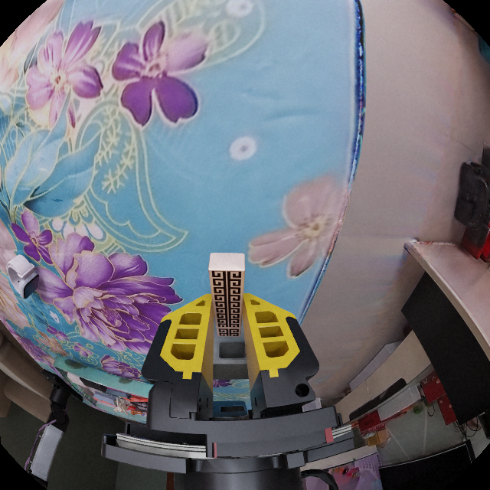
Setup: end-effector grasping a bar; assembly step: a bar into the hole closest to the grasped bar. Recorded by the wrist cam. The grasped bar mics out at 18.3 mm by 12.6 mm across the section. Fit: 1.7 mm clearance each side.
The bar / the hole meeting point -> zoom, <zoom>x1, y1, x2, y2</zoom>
<zoom>140, 250, 280, 390</zoom>
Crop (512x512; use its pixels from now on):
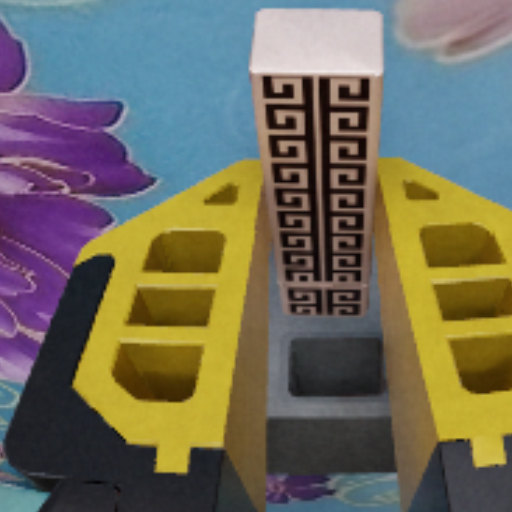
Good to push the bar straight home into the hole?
Not yet. Swing the bar's tail end 10 degrees away from the camera, pivoting on its leading end. Move the bar 2 mm right and 7 mm towards the camera. Then guide it straight in.
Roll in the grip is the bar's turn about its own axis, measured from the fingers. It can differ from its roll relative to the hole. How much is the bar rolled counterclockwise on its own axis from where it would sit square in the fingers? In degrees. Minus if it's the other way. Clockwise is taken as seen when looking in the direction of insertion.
-3
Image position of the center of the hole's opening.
x=336, y=366
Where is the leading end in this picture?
x=324, y=293
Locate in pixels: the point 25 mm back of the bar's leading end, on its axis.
x=322, y=237
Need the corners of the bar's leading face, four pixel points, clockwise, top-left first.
x=285, y=266, x=365, y=268, x=366, y=319, x=282, y=317
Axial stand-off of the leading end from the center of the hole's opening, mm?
20 mm
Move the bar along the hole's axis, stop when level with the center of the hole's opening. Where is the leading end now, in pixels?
x=327, y=341
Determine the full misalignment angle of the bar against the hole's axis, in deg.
10 degrees
